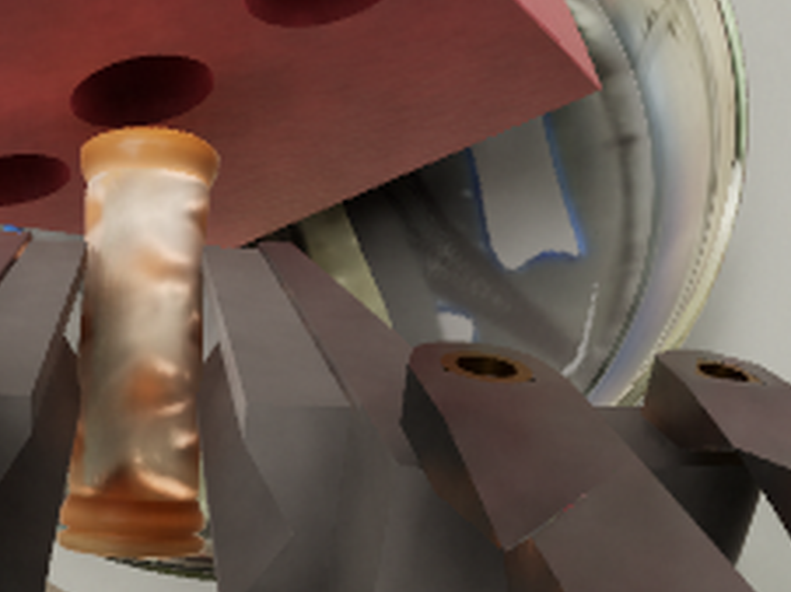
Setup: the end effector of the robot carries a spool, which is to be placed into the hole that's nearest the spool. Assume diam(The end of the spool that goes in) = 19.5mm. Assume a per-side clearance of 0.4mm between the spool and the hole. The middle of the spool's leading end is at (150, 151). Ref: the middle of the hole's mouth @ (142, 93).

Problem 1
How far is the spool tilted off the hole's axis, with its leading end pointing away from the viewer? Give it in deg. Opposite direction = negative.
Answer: -3

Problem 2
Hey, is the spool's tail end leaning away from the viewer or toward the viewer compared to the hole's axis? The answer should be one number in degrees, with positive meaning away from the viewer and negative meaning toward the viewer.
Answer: 3

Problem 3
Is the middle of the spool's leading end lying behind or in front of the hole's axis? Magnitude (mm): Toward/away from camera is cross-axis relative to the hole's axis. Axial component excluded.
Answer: behind, 6.5 mm

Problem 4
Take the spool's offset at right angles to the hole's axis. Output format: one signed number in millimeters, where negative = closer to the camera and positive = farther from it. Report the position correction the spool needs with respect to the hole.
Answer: -6.5

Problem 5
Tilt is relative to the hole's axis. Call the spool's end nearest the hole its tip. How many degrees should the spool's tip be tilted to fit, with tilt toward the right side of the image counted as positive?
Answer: -13°

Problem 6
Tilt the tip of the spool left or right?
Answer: Left
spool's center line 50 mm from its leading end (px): (133, 511)
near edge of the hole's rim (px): (135, 57)
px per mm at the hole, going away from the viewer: 3.4
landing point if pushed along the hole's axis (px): (142, 114)
